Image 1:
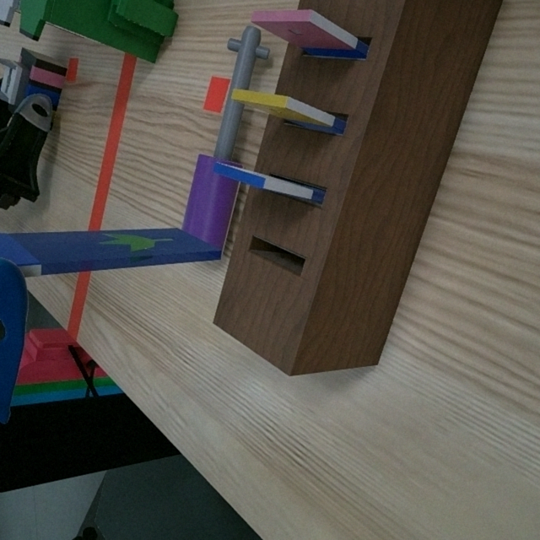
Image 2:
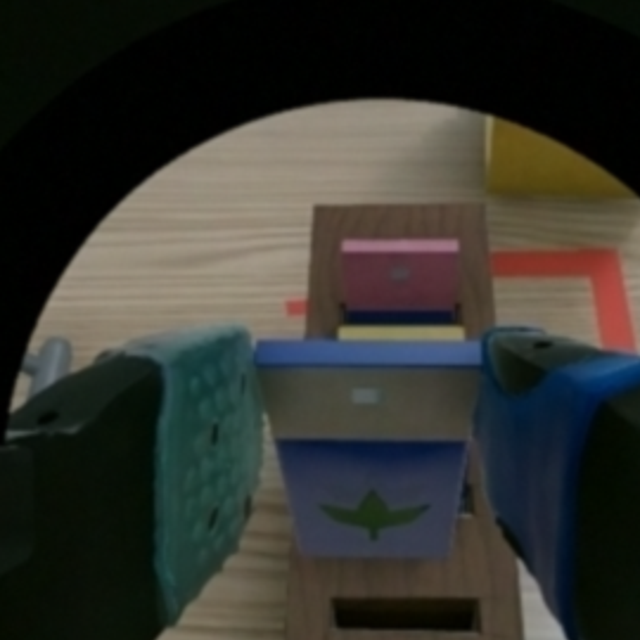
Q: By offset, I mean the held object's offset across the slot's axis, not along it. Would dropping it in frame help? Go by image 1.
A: Yes
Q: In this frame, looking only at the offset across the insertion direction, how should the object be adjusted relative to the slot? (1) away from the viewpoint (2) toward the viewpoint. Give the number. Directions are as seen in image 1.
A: 2
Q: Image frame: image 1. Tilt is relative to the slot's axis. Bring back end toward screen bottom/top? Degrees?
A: Toward screen top, 8.2°
